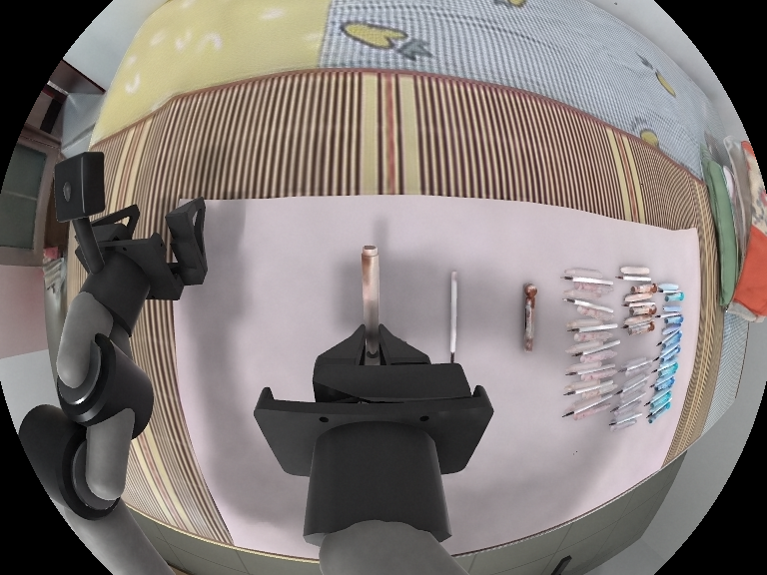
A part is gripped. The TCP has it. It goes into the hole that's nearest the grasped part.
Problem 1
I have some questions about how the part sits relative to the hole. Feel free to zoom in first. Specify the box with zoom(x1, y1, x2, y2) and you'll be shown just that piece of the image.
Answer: zoom(340, 310, 440, 410)
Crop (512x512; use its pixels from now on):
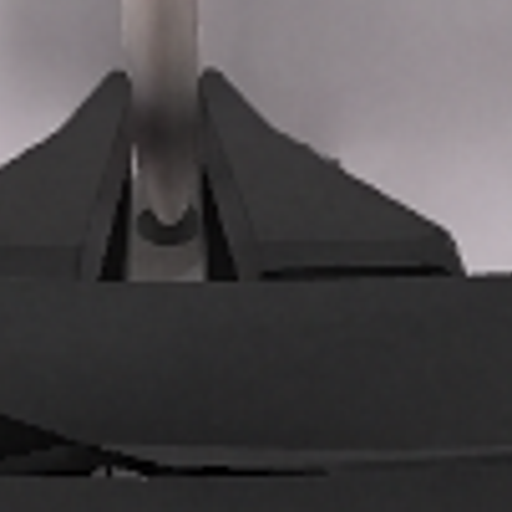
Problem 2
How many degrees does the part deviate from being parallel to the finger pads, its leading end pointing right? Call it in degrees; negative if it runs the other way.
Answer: 1
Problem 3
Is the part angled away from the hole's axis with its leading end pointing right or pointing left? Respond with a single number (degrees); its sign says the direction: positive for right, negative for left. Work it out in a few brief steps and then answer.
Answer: Leading end at (168,217)
30 mm back along its center line: (163,57)
If it were straight, that would be at (163,53)
The difference has a component of 0.3 px right
At about 7.05 px/mm, that's 0.3 / 7.05 = 0.0 mm
Its tail end leans asin(0.0 / 30) = 0° that way
Answer: 0
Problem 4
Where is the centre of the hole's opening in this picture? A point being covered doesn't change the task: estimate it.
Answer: (169,223)
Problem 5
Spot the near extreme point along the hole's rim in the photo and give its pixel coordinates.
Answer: (169,246)
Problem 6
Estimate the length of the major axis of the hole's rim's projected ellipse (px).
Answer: 68
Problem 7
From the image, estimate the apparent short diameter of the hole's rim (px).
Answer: 43
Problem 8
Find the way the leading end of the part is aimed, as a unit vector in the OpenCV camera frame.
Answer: [0.00, 0.89, 0.46]
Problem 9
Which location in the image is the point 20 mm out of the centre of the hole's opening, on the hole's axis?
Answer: (165,120)
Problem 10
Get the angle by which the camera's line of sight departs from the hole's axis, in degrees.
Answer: 50
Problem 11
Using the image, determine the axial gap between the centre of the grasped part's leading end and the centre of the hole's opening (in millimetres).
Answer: 3.5
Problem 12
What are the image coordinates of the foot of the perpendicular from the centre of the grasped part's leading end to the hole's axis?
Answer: (168,206)
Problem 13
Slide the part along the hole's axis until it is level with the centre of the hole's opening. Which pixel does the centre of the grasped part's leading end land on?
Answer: (169,235)
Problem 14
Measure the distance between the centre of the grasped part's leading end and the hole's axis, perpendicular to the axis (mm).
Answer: 2.8
